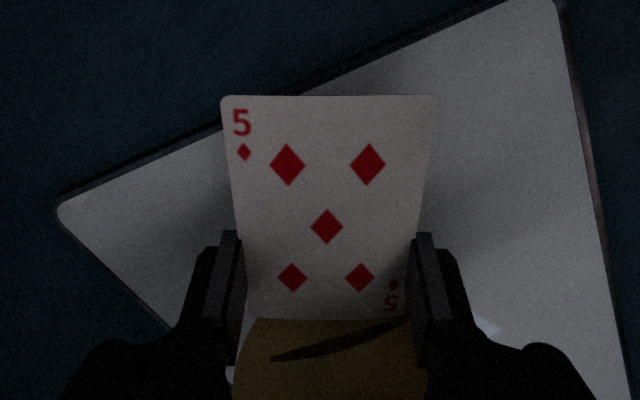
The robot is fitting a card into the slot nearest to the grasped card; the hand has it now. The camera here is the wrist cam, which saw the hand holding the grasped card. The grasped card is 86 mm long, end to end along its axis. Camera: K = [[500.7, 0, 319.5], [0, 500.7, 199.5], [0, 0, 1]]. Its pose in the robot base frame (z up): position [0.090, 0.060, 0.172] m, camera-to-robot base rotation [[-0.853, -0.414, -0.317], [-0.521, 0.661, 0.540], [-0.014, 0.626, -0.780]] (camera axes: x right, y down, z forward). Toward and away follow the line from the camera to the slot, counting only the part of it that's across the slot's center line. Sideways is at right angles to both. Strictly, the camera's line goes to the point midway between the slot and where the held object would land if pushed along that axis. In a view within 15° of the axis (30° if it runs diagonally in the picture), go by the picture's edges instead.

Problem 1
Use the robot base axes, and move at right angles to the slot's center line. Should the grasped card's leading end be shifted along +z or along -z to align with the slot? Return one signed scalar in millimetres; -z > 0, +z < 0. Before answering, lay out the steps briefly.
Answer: Move right ≈ -1.3 mm, along [-0.46, -0.73, -0.49]
Move farther from the camera ≈ -1.2 mm, along [0.26, 0.42, -0.87]
z: -1.3 × -0.49 + -1.2 × -0.87 = 1.7 mm
Answer: -1.7

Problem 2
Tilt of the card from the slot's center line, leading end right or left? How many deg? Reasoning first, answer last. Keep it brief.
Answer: Leading end at (325, 318)
50 mm back along its center line: (327, 206)
If it were straight, that would be at (252, 221)
The difference has a component of 67.3 px right
At about 3.39 px/mm, that's 67.3 / 3.39 = 19.9 mm
Its rear end leans asin(19.9 / 50) = 23° that way, so its leading end points left
Answer: left, 23°

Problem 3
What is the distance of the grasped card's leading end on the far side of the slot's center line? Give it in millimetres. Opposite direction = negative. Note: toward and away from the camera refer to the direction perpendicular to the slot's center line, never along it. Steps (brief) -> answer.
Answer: Leading end at (325, 318), slot at (340, 343)
Gap along the axis ≈ 13.5 mm
Pushed straight in, it lands at (341, 339)
Its miss has a component of 2.6 px farther from the camera
Scale that way ≈ 2.09 px/mm
Offset = 2.6 / 2.09 = 1.2 mm
Answer: 1.2

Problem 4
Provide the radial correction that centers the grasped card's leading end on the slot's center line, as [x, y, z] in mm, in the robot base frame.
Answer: [0.3, 0.4, 1.7]

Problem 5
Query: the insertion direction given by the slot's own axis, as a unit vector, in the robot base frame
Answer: [-0.85, 0.53, 0.00]

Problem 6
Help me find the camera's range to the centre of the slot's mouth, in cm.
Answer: 19.1 cm

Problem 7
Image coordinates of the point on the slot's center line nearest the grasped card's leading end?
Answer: (324, 322)

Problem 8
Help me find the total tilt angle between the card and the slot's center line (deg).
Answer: 26°
